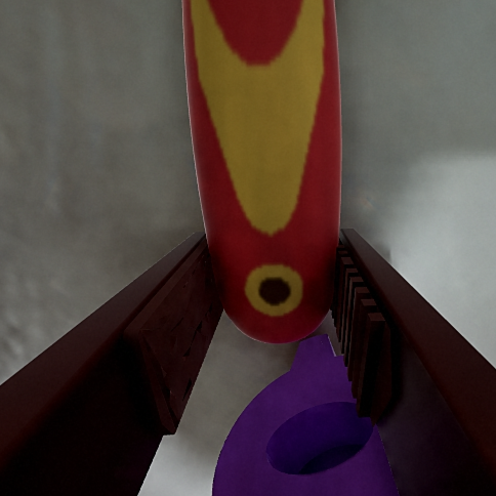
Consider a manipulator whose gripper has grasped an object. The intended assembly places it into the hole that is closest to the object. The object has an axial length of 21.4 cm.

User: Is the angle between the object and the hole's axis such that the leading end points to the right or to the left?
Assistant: left

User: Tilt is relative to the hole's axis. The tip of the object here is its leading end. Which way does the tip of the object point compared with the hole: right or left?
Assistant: Left

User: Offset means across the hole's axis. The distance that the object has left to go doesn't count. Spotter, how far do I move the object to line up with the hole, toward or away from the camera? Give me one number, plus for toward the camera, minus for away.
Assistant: +11.0 mm

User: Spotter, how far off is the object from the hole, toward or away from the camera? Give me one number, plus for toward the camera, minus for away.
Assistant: -11.0 mm
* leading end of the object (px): (280, 339)
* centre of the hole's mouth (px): (318, 434)
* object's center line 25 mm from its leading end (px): (274, 254)
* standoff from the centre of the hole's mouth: 26.5 mm
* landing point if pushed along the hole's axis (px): (312, 404)
